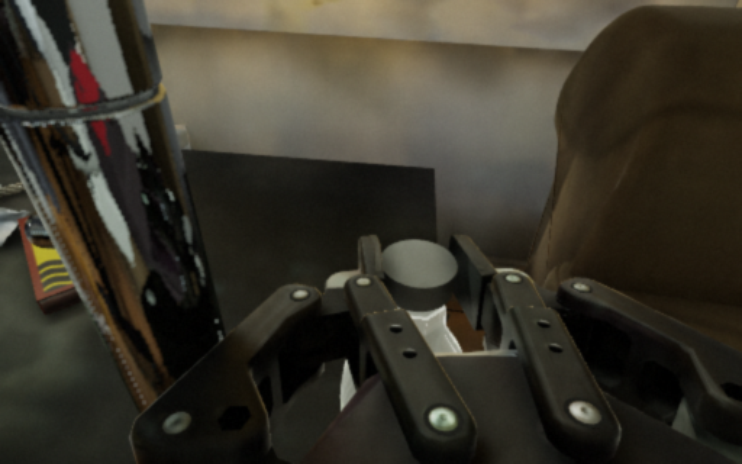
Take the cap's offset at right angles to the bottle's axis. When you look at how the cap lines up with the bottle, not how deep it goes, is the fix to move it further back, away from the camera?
No
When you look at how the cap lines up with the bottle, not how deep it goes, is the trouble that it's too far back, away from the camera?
Yes
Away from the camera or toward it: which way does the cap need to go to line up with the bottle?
toward
